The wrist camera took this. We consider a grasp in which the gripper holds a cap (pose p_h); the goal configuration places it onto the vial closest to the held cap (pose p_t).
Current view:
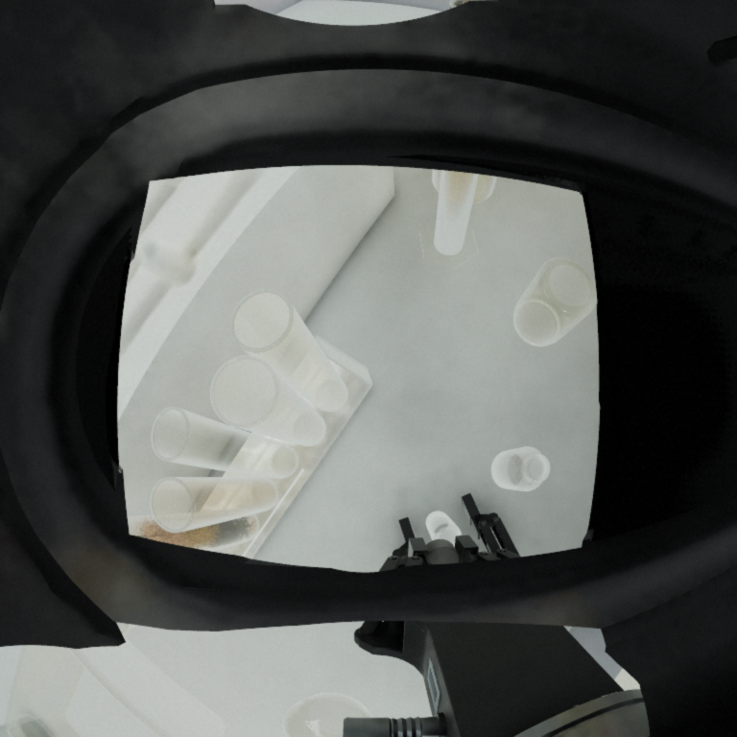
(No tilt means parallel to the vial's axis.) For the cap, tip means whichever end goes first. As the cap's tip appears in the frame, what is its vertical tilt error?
Tip tilted up
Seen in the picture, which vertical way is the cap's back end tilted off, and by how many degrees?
Down, 13°
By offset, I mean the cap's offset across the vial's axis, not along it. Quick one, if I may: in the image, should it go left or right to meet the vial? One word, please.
right
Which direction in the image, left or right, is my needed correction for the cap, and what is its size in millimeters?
Right, 10 mm
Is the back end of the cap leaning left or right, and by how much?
Right, 6°
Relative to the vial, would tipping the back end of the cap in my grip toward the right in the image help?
No
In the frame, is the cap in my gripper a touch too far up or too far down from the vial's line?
down
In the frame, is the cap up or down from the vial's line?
It's down from the line in the frame.
